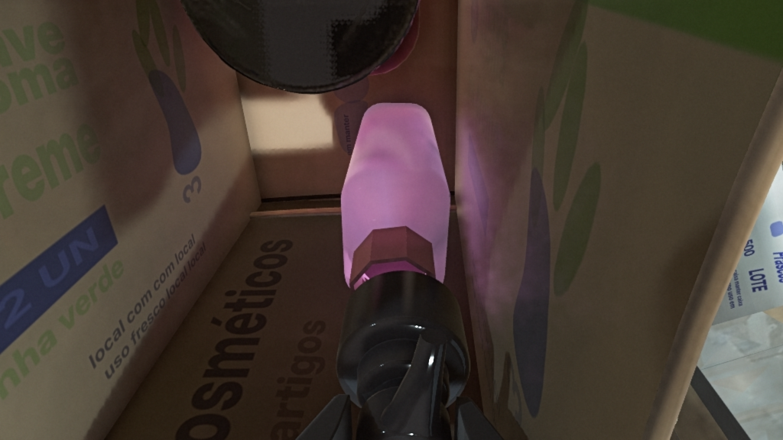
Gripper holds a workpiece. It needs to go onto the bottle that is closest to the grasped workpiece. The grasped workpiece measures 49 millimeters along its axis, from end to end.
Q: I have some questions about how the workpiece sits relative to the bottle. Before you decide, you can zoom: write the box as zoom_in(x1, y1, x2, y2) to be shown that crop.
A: zoom_in(270, 100, 610, 440)
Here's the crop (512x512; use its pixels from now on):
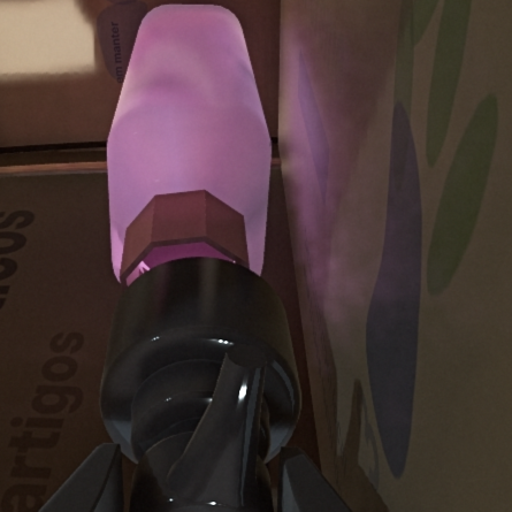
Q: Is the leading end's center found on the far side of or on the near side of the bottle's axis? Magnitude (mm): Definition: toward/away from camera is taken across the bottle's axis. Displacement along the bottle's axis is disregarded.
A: far side, 0.5 mm
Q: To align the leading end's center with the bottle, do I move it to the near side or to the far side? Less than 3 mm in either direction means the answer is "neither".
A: neither
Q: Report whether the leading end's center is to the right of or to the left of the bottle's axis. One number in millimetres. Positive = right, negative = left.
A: 2.5
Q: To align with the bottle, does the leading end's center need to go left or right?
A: left
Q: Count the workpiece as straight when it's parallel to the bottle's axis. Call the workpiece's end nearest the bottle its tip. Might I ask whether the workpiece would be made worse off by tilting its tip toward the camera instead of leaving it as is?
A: No
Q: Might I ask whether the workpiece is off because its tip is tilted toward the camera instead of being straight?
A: No
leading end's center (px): [199, 332]
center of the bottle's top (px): [187, 292]
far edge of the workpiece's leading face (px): [199, 400]
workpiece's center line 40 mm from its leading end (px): [201, 497]
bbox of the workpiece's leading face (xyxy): [111, 256, 287, 399]
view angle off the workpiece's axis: 37°
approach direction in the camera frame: [0.01, -0.49, 0.87]
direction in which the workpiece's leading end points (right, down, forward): [0.01, -0.43, 0.90]
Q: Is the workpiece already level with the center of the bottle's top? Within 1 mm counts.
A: no
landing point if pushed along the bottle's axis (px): [198, 294]
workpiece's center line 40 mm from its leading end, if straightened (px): [202, 508]
